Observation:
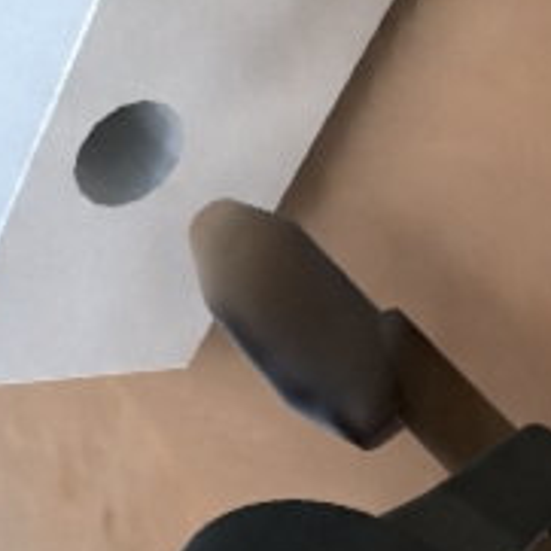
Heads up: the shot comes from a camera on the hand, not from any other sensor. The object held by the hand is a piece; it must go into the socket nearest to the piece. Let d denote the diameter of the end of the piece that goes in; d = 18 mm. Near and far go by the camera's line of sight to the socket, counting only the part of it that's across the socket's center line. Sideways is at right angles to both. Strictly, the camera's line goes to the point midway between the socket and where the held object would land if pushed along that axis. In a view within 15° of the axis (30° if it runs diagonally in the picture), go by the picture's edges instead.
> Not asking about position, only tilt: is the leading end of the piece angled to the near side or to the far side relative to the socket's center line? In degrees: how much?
2 deg to the near side

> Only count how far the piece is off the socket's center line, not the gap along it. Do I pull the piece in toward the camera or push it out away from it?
Pull it in toward the camera, 3 mm.

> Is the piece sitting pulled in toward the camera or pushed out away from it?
Pushed out away from the camera, 3 mm.

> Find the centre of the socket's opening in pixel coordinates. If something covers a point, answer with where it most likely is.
[131, 155]

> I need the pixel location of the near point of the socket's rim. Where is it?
[98, 121]

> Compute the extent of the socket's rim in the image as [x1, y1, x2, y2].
[74, 100, 184, 205]

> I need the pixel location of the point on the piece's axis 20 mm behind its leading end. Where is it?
[295, 311]

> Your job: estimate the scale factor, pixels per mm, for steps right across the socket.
6.6

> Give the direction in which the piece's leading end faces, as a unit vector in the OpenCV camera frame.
[-0.63, -0.66, 0.42]

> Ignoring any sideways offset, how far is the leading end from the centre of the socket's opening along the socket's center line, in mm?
17 mm

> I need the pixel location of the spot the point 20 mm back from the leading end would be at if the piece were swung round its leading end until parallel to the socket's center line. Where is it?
[294, 308]

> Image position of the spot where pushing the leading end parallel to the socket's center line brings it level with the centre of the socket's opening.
[150, 156]
